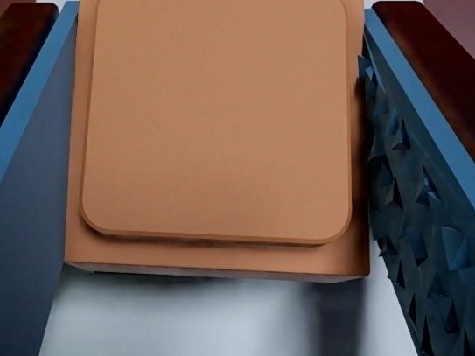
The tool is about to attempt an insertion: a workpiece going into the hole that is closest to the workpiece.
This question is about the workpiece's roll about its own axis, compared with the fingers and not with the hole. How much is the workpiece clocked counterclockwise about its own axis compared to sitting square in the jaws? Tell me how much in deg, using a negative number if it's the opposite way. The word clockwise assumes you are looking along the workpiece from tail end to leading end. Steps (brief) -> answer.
Across its leading end, its midline runs from (92, 146) to (336, 156)
Square in the fingers, that would run from (92, 151) to (336, 151)
So it's rolled about 2° clockwise
Answer: -2

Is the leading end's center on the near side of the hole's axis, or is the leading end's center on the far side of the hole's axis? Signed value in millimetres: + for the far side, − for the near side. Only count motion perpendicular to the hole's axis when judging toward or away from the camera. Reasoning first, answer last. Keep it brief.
Leading end at (213, 151), hole at (215, 148)
Gap along the axis ≈ 6.6 mm
Pushed straight in, it lands at (212, 164)
Its miss has a component of 15.8 px to the near side
Scale that way ≈ 6.97 px/mm
Offset = 15.8 / 6.97 = 2.3 mm
Answer: -2.3

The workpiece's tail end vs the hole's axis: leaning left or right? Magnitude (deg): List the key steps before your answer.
Leading end at (213, 151)
20 mm back along its center line: (216, 113)
If it were straight, that would be at (218, 99)
The difference has a component of 0.3 px left
At about 9.5 px/mm, that's 0.3 / 9.5 = 0.0 mm
Its tail end leans asin(0.0 / 20) = 0° that way
Answer: 0°

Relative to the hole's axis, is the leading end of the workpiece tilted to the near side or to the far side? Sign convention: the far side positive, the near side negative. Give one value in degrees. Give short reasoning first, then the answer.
If it were straight, the workpiece would be seen about 16° from end-on
It's seen about 11° from end-on
Its tail end leans 16 - 11 = 5° to the near side, so its leading end points to the far side
Answer: 5

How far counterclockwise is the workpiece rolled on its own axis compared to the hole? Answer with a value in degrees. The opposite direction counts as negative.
-1

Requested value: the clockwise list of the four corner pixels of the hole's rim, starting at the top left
(99, 32), (336, 37), (346, 282), (80, 272)

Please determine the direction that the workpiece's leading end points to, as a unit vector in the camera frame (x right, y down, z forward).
[0.04, 0.29, 0.96]
